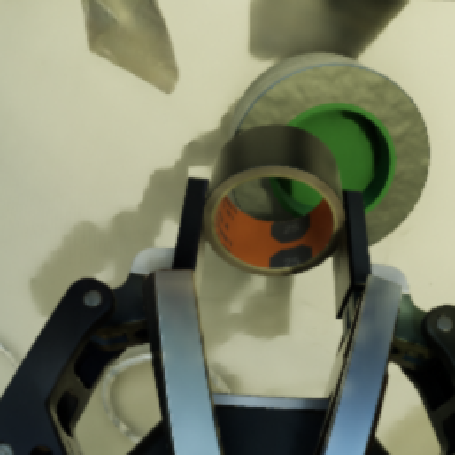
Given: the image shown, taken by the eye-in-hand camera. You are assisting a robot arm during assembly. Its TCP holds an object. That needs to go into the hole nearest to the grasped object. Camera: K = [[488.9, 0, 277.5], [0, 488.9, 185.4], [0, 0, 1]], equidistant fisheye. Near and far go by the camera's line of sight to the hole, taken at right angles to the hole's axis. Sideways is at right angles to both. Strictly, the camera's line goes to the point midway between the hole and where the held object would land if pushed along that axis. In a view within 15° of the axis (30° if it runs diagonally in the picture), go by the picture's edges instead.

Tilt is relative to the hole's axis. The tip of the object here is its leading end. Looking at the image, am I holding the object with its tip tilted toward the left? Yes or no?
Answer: No
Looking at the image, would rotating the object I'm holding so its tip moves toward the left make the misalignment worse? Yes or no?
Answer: No
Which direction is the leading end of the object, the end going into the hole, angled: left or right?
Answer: right
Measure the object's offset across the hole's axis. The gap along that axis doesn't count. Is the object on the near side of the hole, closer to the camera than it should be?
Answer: Yes
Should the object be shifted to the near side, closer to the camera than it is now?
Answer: No
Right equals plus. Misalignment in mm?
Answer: -23 mm
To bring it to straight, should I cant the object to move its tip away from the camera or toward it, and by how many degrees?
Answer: Tip away from the camera, 10°
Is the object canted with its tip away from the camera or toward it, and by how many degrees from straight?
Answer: Tip toward the camera, 10°
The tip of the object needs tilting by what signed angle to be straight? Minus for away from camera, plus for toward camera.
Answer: -10°
